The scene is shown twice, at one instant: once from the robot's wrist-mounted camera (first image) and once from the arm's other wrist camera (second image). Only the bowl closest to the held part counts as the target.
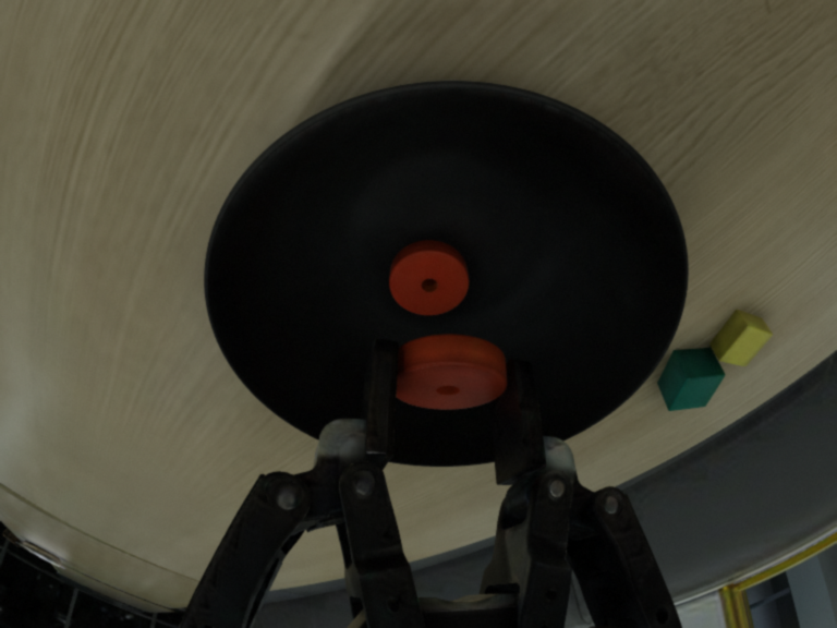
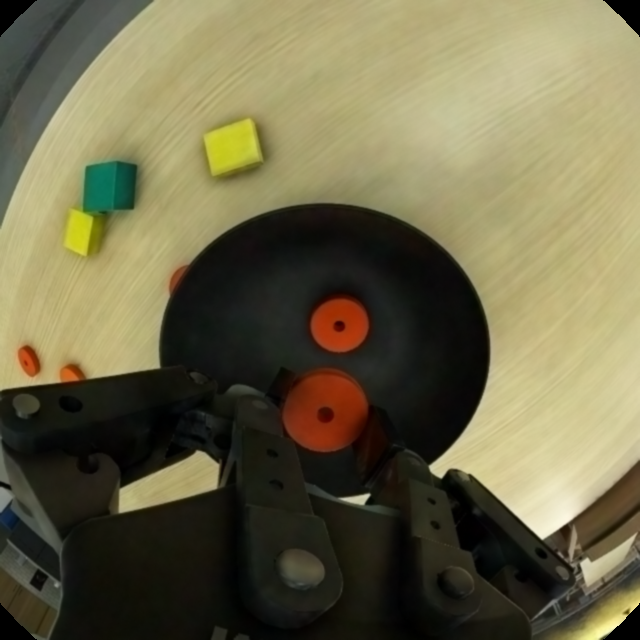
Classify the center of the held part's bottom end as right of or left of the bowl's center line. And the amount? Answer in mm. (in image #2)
0.7 mm right
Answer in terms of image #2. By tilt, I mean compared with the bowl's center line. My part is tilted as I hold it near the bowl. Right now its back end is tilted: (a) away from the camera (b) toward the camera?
b
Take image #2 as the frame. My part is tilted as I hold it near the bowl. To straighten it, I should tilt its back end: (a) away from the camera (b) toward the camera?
a
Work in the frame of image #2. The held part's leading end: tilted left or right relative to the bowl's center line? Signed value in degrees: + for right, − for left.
-2.4
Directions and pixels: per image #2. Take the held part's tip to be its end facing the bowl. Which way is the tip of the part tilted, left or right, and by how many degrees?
Left, 2.4 degrees
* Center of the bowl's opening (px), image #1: (449, 345)
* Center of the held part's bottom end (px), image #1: (447, 361)
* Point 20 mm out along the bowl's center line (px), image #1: (451, 392)
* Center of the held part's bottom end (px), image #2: (324, 406)
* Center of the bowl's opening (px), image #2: (323, 393)
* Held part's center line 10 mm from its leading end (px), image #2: (325, 414)
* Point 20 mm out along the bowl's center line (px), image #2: (322, 420)
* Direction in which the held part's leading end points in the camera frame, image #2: [-0.02, -0.06, 1.00]
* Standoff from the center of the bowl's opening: 8.2 mm
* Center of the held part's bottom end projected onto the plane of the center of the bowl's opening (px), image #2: (324, 396)
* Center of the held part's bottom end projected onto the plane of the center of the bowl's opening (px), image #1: (447, 343)
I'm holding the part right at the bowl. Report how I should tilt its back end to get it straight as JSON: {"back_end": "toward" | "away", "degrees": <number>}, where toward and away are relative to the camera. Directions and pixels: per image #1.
{"back_end": "toward", "degrees": 16.0}
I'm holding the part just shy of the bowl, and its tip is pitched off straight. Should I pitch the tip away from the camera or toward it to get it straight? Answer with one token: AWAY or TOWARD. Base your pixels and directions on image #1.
AWAY
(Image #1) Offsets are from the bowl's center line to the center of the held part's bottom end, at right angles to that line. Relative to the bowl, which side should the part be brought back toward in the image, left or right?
Right
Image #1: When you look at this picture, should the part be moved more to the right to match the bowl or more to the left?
right
